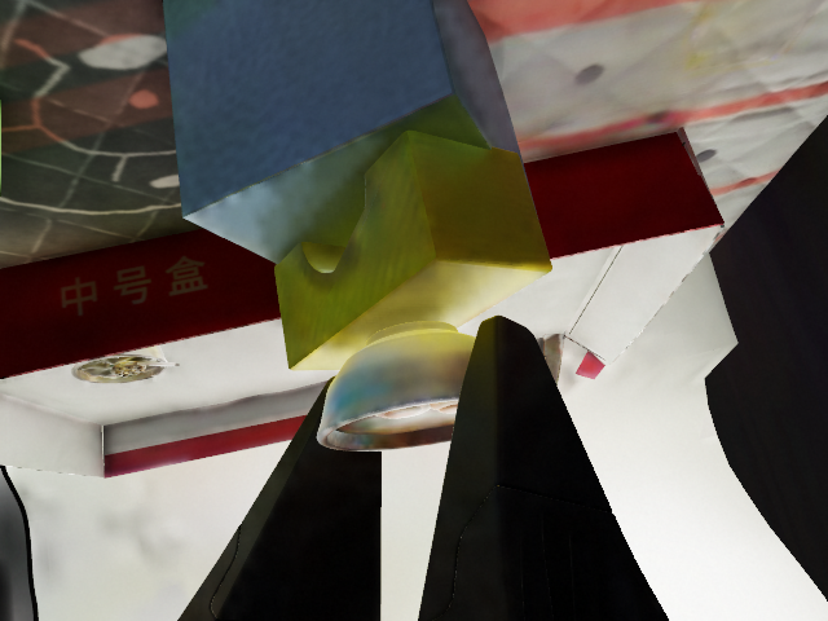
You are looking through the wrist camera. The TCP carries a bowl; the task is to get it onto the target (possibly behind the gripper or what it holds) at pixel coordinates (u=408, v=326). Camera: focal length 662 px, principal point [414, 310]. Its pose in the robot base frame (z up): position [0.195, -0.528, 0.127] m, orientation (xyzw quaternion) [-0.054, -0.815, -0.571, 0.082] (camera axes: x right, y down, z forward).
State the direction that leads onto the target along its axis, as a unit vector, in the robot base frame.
[0.00, 0.00, -1.00]
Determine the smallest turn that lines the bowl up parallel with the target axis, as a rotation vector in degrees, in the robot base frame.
[-2, -3, 0]
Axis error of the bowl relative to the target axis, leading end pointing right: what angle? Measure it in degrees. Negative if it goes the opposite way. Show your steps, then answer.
Leading end at [411, 337]
10 mm back along its center line: [418, 384]
If it were straight, that would be at [421, 384]
The difference has a component of 2.4 px left
At about 4.99 px/mm, that's 2.4 / 4.99 = 0.5 mm
Its rear end leans asin(0.5 / 10) = 3° that way, so its leading end points right
Answer: 3
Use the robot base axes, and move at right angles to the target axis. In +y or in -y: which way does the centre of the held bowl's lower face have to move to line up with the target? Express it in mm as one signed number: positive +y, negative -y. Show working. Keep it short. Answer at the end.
Move right ≈ -0.1 mm, along [-1.00, -0.06, 0.00]
Move away from the camera ≈ 2.2 mm, along [-0.06, 1.00, 0.00]
y: -0.1 × -0.06 + 2.2 × 1.0 = 2.2 mm
Answer: 2.2
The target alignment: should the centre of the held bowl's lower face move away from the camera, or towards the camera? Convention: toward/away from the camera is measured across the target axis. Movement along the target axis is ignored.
away
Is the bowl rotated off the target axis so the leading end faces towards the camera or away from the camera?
away
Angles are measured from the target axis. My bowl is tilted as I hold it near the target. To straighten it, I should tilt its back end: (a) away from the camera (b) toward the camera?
a
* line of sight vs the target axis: 72°
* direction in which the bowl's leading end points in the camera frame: [-0.15, -0.92, 0.37]
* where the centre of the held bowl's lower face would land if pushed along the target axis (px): [408, 323]
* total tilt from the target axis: 3°
